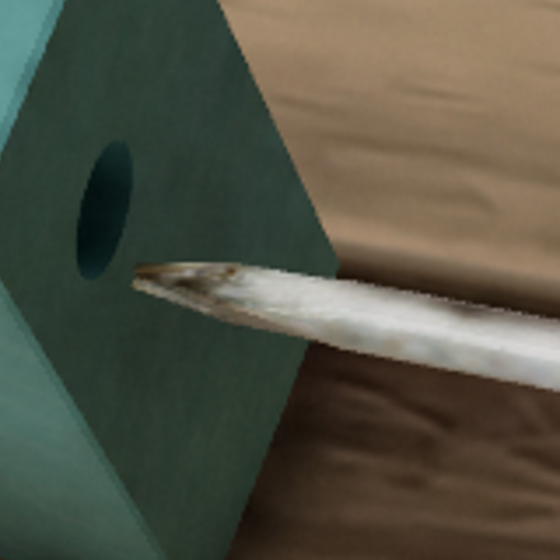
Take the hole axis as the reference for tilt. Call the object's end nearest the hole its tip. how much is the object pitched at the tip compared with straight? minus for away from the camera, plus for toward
+4°

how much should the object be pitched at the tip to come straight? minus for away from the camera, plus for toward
-4°

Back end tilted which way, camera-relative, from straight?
Away from the camera.

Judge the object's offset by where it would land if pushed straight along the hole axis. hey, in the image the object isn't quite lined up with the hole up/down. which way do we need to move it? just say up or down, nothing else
up

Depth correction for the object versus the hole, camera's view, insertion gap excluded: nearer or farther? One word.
nearer

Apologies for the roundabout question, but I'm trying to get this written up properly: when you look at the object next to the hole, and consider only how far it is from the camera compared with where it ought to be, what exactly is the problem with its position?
It's too far from the camera

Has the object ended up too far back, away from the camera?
Yes

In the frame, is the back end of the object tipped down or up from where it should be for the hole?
up

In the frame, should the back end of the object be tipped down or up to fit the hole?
down

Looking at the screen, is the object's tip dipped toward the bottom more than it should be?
Yes
